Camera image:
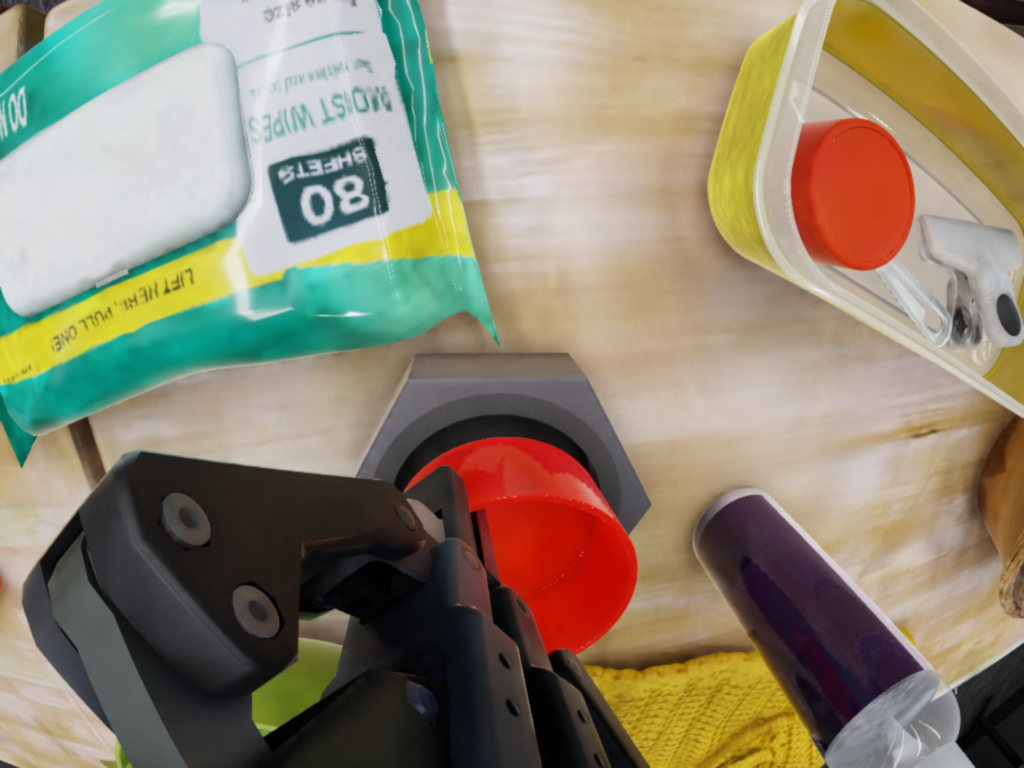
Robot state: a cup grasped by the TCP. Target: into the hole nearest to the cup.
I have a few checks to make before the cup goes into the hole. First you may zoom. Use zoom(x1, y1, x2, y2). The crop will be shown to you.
zoom(320, 330, 710, 720)
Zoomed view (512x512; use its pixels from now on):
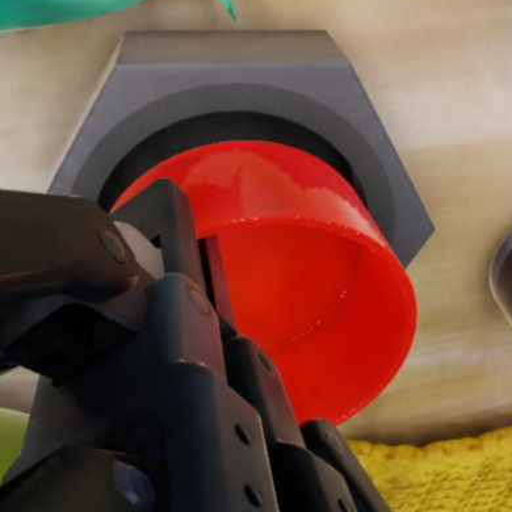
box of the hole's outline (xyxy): [92, 110, 368, 346]
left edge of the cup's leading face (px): (99, 279)
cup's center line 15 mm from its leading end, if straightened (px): (238, 293)
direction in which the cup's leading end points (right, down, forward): [-0.17, -0.37, 0.91]
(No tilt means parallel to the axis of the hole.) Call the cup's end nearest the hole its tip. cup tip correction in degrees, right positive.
3.8
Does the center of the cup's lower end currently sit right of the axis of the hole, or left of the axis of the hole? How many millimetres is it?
0.1 mm left
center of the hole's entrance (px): (232, 241)
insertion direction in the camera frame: [-0.09, -0.31, 0.95]
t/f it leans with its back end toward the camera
false
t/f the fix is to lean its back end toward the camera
true
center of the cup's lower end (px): (234, 259)
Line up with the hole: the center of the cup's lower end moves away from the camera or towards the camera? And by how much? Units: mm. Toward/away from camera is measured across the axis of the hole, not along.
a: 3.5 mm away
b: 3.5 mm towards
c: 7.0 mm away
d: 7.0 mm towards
a
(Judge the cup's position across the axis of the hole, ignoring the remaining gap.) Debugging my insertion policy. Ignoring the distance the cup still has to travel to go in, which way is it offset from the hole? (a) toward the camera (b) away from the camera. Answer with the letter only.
a
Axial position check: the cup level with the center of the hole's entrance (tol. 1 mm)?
no
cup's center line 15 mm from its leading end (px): (243, 296)
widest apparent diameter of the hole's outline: 278 px
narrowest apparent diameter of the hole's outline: 234 px
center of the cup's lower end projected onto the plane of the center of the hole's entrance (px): (230, 230)
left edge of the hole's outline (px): (94, 256)
